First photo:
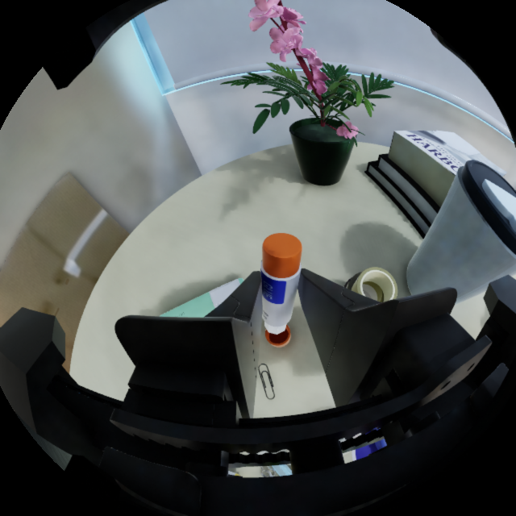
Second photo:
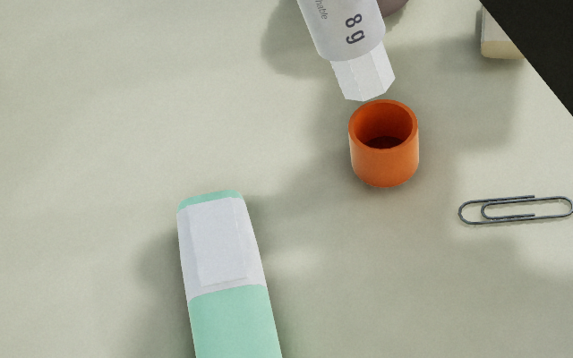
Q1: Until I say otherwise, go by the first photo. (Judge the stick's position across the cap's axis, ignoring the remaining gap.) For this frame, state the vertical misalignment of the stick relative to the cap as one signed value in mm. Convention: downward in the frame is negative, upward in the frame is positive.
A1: +3.8 mm
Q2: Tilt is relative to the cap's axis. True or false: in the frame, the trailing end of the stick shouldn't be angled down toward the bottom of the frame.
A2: False
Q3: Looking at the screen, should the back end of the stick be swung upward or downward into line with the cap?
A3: downward
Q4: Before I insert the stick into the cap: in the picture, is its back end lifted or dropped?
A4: Lifted
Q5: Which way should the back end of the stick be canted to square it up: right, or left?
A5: It should be canted left.
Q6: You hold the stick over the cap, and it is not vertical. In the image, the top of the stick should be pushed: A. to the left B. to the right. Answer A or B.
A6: A
